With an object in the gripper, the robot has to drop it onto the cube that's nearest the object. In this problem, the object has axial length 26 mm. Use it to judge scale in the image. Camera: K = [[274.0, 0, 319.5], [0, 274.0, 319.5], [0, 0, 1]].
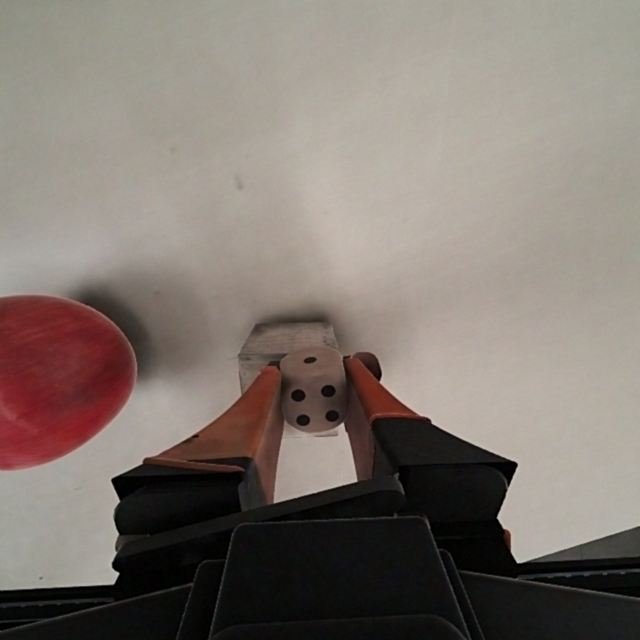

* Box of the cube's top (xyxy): [236, 352, 340, 440]
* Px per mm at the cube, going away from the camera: 1.8
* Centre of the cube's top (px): (290, 398)
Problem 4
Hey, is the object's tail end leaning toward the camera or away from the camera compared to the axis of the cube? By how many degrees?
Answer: Away, 2 degrees
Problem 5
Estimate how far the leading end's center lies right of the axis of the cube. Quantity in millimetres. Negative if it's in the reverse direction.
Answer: +11.0
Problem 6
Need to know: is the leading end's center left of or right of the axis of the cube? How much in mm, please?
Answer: Right, 11.0 mm
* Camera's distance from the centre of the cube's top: 14.1 cm
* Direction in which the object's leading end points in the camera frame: [-0.04, -0.33, 0.94]
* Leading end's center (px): (314, 371)
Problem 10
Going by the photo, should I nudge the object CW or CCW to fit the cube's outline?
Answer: Nudge it 8° CW.
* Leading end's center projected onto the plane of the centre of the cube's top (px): (314, 370)
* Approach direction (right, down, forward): [-0.05, -0.29, 0.96]
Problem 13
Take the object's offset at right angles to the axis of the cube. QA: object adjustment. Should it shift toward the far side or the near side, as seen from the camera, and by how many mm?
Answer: Far side, 15.3 mm
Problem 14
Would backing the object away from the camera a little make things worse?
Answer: No
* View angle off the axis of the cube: 33 degrees
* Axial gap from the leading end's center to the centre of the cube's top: 0.8 mm
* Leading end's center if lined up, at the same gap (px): (290, 399)
